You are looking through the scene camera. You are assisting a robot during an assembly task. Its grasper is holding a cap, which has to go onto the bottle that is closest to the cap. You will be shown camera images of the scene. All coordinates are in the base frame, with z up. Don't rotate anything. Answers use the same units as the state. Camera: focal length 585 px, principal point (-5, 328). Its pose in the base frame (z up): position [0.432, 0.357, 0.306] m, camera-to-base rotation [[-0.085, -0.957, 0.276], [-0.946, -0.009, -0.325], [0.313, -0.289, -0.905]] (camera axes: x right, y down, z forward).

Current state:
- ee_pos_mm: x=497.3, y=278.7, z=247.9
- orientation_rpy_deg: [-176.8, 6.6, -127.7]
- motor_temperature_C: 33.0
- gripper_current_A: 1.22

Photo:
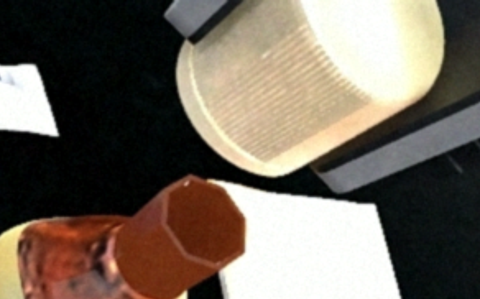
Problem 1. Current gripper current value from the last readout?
1.22 A
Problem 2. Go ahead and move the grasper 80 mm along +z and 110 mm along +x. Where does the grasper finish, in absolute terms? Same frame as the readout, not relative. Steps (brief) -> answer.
Now at x=497.3, y=278.7, z=247.9
Move by x=110.0, y=0.0, z=80.0
x: 497.3 + 110.0 = 607.3
y: 278.7 + 0.0 = 278.7
z: 247.9 + 80.0 = 327.9
Answer: x=607.3, y=278.7, z=327.9
